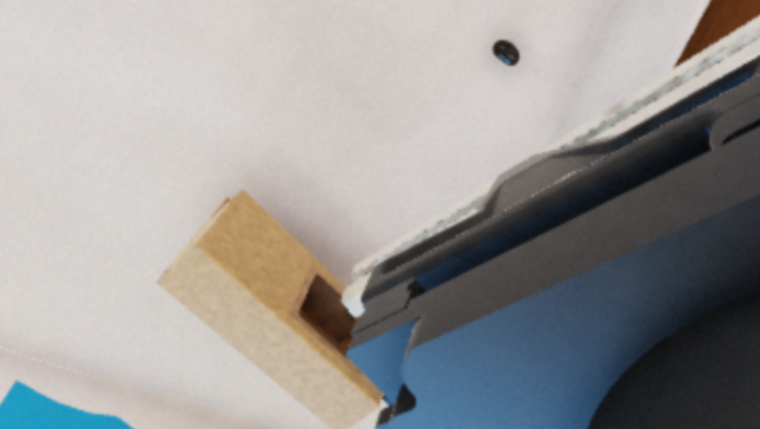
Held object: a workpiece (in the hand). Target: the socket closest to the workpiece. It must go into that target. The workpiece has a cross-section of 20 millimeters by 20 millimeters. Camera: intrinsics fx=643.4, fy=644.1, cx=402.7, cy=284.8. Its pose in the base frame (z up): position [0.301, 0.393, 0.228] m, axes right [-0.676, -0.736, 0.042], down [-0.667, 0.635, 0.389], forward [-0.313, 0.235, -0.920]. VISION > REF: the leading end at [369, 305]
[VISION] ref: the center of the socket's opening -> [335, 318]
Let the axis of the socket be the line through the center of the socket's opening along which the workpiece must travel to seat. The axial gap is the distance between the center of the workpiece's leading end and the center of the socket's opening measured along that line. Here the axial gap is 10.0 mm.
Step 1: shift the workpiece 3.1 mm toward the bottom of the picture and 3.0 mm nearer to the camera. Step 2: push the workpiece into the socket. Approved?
Not yet. That move goes the wrong way. Tilt the workpiece's tail end 6° toward the top of the picture, pivoting on its leading end. Shift the workpiece 3.1 mm toward the top of the picture and 3.0 mm nearer to the camera. Then guide it straight in.
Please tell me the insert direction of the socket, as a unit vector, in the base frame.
[0.00, 0.98, -0.21]
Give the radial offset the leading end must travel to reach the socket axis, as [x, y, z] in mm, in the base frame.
[3.9, 0.4, 1.7]
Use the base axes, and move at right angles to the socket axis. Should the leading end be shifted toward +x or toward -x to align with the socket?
+x
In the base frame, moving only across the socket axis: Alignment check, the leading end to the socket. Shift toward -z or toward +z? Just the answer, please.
+z
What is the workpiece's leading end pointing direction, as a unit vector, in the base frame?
[0.09, 0.96, -0.26]
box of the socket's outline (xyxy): [297, 272, 369, 367]
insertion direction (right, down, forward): [-0.73, 0.54, 0.42]
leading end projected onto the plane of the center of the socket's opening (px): [346, 323]
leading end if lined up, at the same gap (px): [359, 300]
